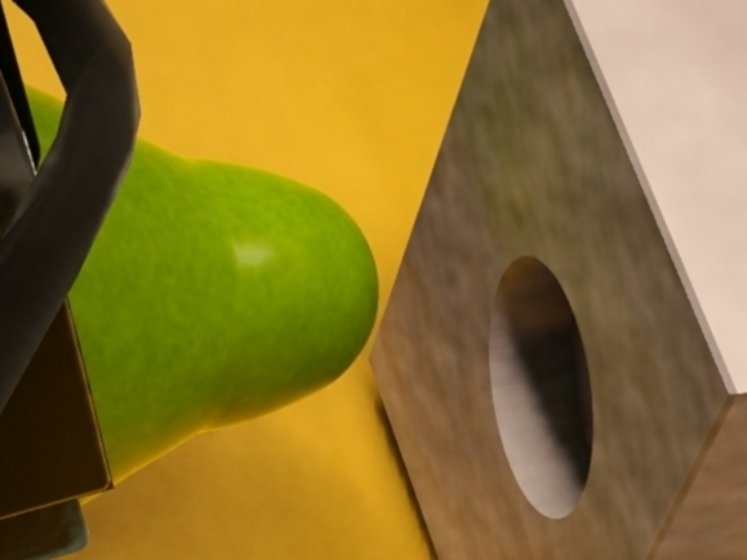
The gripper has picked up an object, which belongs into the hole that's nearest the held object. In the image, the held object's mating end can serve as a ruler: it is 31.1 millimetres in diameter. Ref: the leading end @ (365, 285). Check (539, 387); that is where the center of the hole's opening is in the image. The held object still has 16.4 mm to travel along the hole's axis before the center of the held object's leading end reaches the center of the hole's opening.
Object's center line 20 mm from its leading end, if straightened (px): (227, 302)
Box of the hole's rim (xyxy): [489, 256, 593, 518]
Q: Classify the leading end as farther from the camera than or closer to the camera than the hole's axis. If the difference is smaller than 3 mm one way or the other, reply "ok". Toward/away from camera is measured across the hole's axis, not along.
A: Farther
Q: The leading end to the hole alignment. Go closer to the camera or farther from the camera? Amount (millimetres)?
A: 18.2 mm closer
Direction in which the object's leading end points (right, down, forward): [0.91, -0.08, 0.41]
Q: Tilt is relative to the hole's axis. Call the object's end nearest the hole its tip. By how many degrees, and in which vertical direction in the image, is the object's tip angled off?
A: 3° down
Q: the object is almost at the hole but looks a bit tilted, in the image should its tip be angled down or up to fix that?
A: its tip should be angled up.
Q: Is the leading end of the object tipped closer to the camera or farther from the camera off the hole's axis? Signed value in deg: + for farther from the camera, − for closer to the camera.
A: +4
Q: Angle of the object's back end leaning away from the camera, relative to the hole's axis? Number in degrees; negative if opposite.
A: -4
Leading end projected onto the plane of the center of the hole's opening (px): (475, 272)
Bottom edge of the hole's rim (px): (555, 519)
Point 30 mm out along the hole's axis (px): (329, 415)
